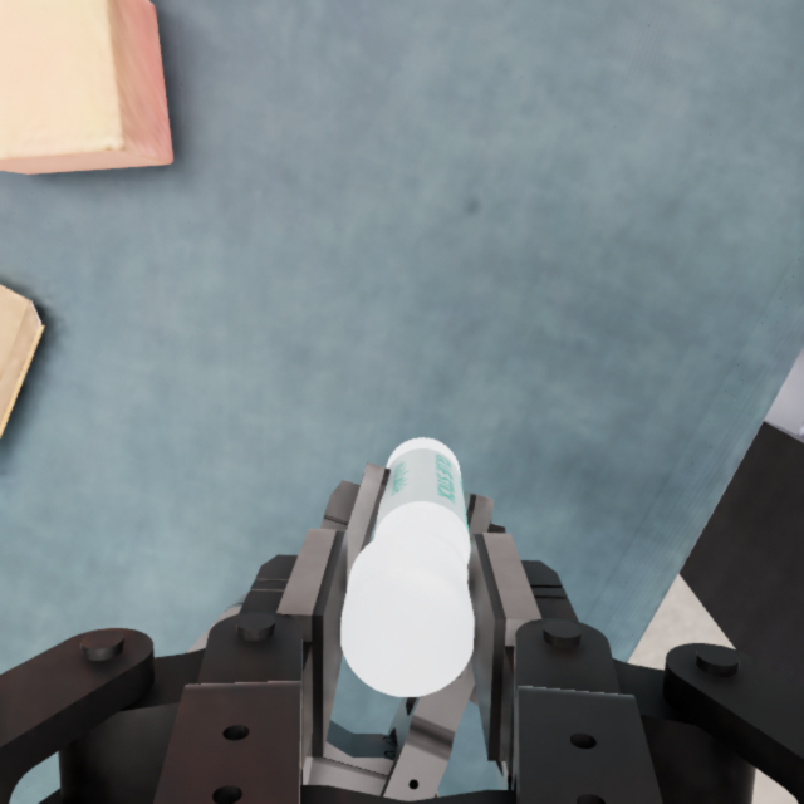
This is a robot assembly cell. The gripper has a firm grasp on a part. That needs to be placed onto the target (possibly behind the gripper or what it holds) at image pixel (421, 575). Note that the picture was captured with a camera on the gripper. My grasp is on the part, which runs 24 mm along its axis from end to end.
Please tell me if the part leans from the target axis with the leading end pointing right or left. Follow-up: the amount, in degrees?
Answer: Left, 1°
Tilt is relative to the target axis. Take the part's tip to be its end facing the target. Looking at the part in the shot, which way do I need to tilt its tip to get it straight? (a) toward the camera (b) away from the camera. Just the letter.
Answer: a
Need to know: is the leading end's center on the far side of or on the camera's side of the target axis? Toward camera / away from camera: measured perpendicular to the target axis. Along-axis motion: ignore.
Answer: Camera's side
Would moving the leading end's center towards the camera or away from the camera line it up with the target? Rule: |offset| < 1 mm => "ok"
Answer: Away
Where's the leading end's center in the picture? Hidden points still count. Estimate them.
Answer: (407, 587)
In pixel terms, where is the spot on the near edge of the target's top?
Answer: (422, 531)
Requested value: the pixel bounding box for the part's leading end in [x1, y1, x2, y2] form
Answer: [348, 529, 466, 643]
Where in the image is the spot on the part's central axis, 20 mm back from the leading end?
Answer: (407, 625)
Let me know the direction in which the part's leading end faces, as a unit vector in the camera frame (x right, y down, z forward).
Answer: [0.01, -0.13, 0.99]
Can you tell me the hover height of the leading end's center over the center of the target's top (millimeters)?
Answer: 14.7 mm
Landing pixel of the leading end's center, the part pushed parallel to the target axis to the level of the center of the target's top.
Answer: (409, 559)
